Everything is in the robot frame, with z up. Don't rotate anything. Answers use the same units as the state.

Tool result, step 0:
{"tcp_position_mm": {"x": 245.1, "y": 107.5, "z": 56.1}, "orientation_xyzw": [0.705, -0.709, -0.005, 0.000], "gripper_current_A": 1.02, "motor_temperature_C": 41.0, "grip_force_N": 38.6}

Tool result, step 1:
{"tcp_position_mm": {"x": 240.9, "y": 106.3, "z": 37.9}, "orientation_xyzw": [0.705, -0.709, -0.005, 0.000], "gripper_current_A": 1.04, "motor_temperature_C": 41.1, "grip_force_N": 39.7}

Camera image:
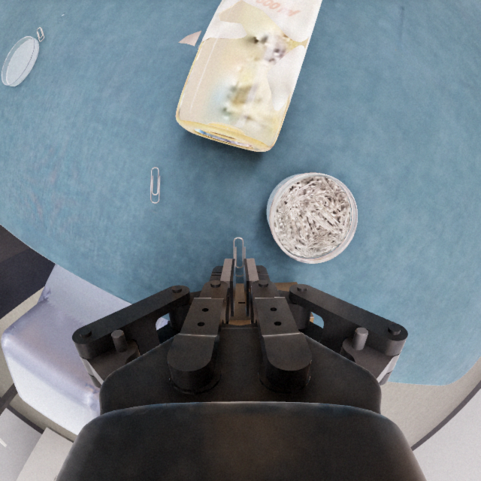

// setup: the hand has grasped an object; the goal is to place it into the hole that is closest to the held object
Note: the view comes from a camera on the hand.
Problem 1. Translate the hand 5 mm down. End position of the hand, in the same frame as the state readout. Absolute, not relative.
{"x": 240.9, "y": 106.3, "z": 32.9}
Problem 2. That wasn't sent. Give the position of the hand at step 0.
{"x": 245.1, "y": 107.5, "z": 56.1}
